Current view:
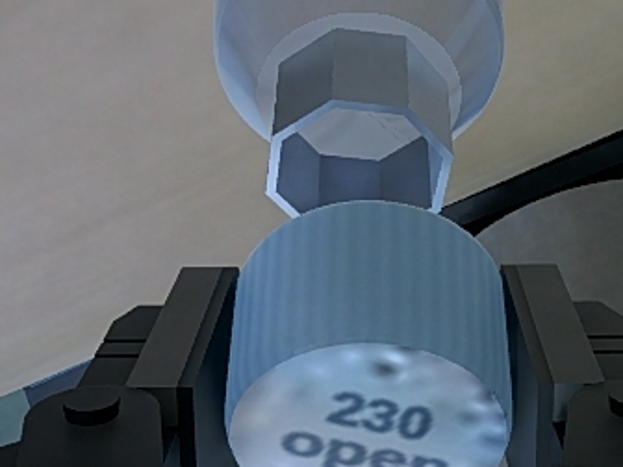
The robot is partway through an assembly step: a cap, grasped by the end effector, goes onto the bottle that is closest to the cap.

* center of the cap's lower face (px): x=370, y=299
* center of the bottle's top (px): x=358, y=175
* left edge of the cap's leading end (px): x=235, y=298
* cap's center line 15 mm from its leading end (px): x=369, y=390
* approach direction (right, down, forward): [-0.01, -0.62, 0.79]
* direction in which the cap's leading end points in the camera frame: [0.00, -0.60, 0.80]
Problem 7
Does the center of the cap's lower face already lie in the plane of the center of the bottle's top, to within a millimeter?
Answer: no
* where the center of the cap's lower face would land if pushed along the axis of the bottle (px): x=369, y=148
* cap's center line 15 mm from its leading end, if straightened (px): x=370, y=391
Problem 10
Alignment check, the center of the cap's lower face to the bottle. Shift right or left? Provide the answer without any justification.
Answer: left
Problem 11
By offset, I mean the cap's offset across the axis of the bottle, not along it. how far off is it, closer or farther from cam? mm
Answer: closer, 5.1 mm
